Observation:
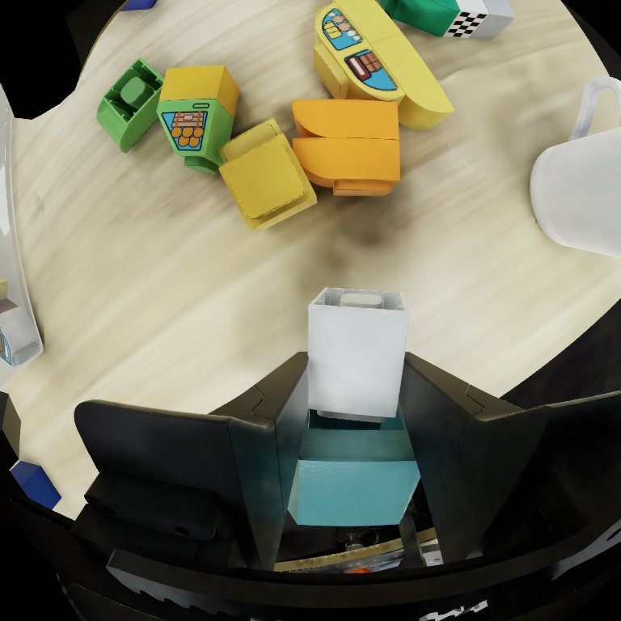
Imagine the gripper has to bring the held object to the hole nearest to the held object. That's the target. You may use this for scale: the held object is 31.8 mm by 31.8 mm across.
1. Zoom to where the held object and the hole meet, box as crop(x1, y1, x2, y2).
crop(270, 290, 480, 500)
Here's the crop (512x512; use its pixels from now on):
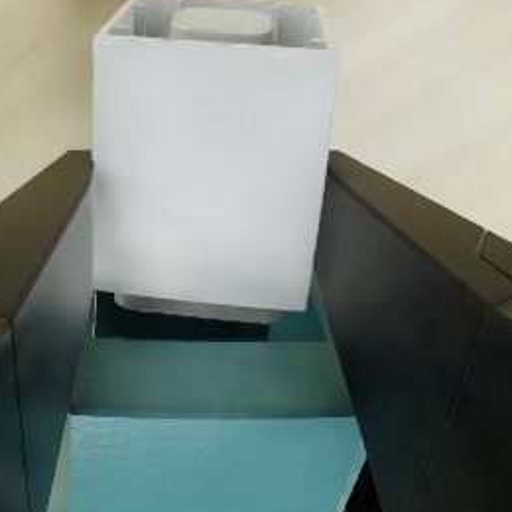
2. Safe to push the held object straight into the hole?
No. Roll the held object 11 degrees counterclockwise, as seen from its tail end. Then push it straight in.
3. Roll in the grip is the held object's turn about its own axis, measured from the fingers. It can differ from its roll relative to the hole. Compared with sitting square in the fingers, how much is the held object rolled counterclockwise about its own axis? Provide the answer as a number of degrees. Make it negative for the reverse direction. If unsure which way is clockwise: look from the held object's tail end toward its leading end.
-10
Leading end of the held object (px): [204, 274]
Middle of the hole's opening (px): [202, 278]
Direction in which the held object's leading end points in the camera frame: [-0.02, 0.97, 0.26]
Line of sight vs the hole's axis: 58 degrees
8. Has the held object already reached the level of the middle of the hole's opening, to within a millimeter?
Yes
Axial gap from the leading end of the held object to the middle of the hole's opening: 1 mm
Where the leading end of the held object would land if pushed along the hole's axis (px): [204, 279]
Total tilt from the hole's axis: 2 degrees
